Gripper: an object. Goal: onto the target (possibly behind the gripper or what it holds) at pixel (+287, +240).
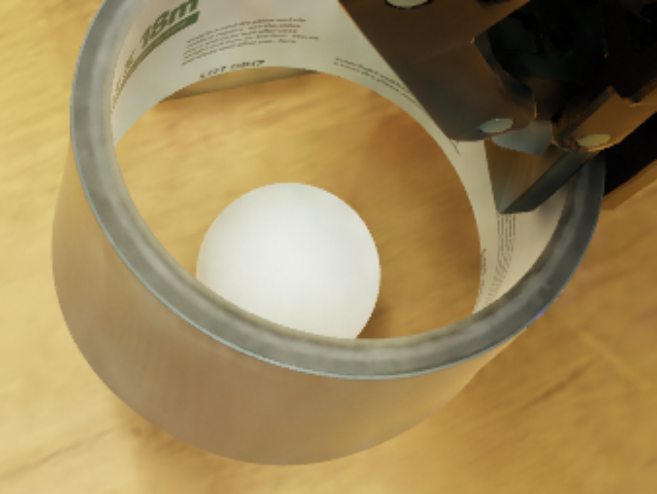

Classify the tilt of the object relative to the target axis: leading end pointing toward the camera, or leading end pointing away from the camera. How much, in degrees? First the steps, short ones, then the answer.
Leading end at [286, 234]
30 mm back along its center line: [320, 162]
If it were straight, that would be at [285, 168]
The difference has a component of 6.8 px away from the camera
At about 5.14 px/mm, that's 6.8 / 5.14 = 1.3 mm
Its upper end leans asin(1.3 / 30) = 2° that way, so its leading end points toward the camera
=> toward, 2 deg
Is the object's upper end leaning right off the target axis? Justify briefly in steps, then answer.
Leading end at [286, 234]
30 mm back along its center line: [320, 162]
If it were straight, that would be at [285, 168]
The difference has a component of 34.9 px right
At about 5.69 px/mm, that's 34.9 / 5.69 = 6.1 mm
Its upper end leans asin(6.1 / 30) = 12° that way, so its leading end points left
=> yes
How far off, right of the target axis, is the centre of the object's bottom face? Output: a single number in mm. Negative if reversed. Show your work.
Leading end at [286, 234], target at [287, 240]
Gap along the axis ≈ 14.3 mm
Pushed straight on, it lands at [287, 261]
Its miss has a component of 1.1 px left
Scale that way ≈ 4.91 px/mm
Offset = 1.1 / 4.91 = 0.2 mm
=> -0.2
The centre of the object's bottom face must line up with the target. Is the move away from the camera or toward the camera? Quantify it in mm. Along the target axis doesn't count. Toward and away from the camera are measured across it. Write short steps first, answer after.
Leading end at [286, 234], target at [287, 240]
Gap along the axis ≈ 14.3 mm
Pushed straight on, it lands at [287, 261]
Its miss has a component of 21.0 px toward the camera
Scale that way ≈ 4.56 px/mm
Offset = 21.0 / 4.56 = 4.6 mm
=> away, 4.6 mm
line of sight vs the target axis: 22 deg
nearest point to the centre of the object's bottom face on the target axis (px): [287, 212]
